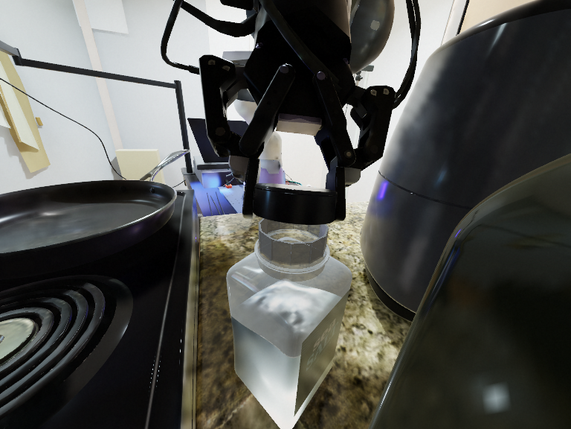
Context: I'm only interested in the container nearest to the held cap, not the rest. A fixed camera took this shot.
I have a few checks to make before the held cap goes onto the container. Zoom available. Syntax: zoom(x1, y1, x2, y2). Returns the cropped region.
zoom(240, 170, 370, 300)
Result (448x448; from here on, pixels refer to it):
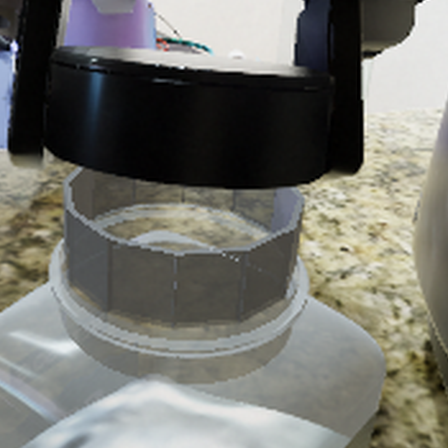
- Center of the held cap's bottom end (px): [183, 155]
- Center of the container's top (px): [183, 189]
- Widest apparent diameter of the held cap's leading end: 279 px
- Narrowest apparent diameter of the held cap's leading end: 53 px
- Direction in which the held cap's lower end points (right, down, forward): [-0.09, 0.98, 0.18]
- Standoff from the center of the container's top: 8 mm
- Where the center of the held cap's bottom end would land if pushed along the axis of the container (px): [181, 189]
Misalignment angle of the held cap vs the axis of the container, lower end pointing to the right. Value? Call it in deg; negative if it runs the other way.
-2
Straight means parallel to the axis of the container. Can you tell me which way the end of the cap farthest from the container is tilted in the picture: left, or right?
Right
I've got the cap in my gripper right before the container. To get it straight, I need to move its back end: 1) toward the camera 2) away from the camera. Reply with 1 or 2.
1
